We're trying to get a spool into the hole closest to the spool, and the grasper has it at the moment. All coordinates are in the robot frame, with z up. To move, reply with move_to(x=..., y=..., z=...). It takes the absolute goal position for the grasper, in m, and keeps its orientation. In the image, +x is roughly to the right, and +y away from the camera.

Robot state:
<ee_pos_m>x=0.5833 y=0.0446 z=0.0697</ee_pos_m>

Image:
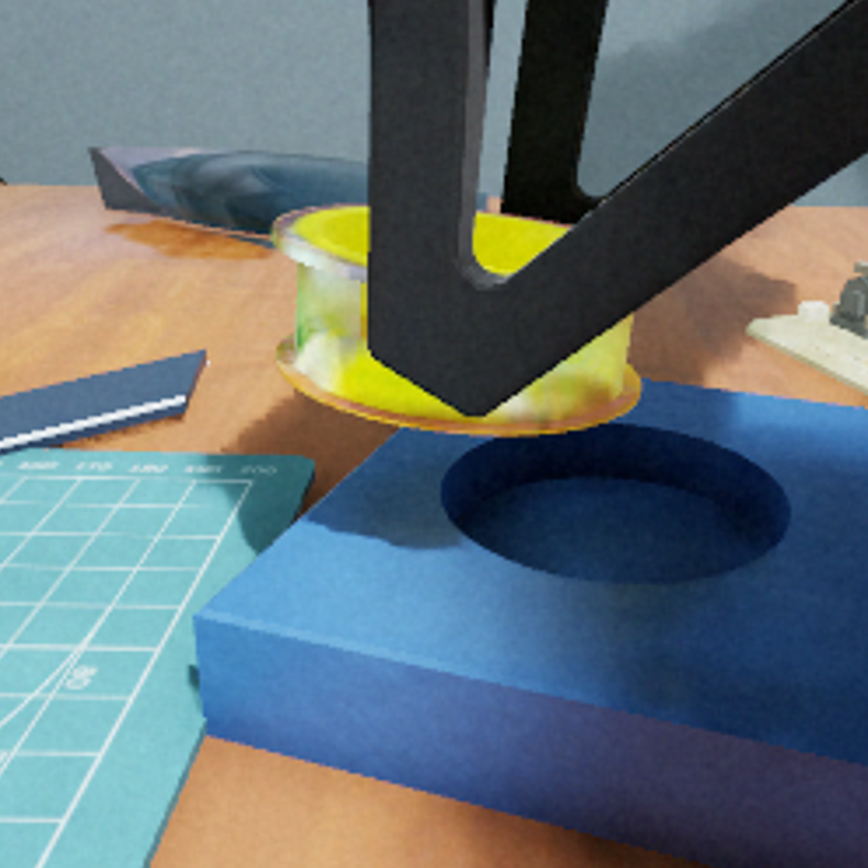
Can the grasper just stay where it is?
move_to(x=0.5833, y=0.0446, z=0.0697)
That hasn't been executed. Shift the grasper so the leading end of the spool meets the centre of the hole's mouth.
move_to(x=0.6058, y=0.0493, z=0.0486)
